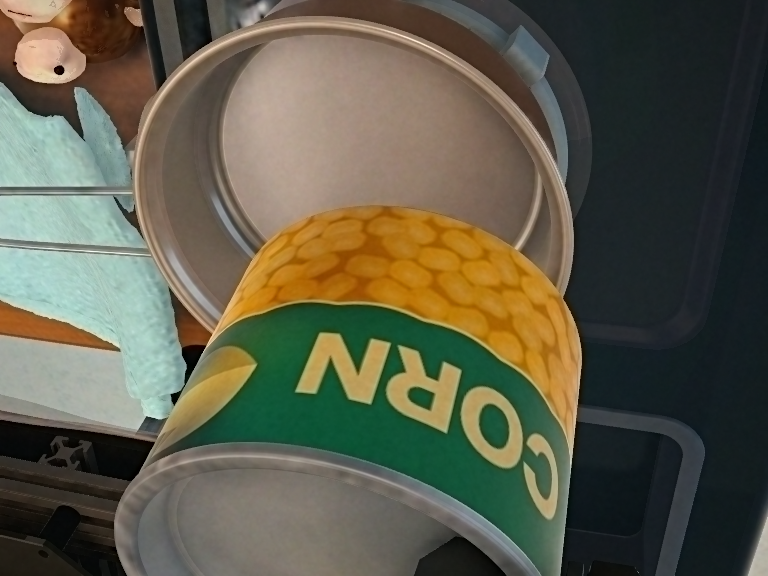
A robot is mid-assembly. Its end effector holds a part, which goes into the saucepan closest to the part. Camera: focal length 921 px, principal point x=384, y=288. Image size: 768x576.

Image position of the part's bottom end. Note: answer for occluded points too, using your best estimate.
x=405, y=344
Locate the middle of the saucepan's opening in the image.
x=345, y=238
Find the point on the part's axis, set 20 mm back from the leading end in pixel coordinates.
x=381, y=423
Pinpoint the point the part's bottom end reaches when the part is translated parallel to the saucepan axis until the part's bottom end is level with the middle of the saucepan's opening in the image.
x=432, y=260
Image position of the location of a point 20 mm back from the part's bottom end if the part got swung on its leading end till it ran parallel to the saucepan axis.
x=381, y=417
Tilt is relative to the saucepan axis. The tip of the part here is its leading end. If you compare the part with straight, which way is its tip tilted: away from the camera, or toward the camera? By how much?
Toward the camera, 4 degrees
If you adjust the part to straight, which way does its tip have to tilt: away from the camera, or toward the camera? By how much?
Away from the camera, 4 degrees
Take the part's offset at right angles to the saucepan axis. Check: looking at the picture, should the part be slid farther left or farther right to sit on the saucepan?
Farther left
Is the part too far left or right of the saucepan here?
right
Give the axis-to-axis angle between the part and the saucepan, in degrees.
4
